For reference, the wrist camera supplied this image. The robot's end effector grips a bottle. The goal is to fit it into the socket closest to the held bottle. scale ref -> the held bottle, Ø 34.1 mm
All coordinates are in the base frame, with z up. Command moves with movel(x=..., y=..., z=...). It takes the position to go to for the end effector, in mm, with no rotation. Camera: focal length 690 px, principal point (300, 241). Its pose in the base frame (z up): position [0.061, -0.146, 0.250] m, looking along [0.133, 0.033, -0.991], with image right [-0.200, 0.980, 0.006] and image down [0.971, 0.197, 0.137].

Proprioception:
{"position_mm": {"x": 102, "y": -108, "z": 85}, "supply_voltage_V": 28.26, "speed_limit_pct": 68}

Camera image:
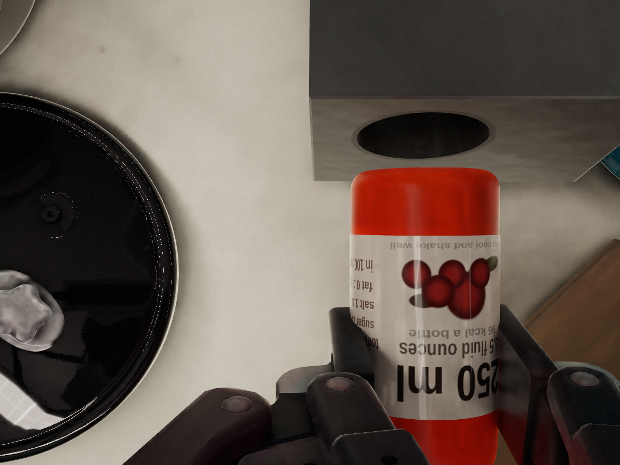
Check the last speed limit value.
68%
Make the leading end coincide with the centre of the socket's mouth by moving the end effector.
movel(x=93, y=-106, z=59)
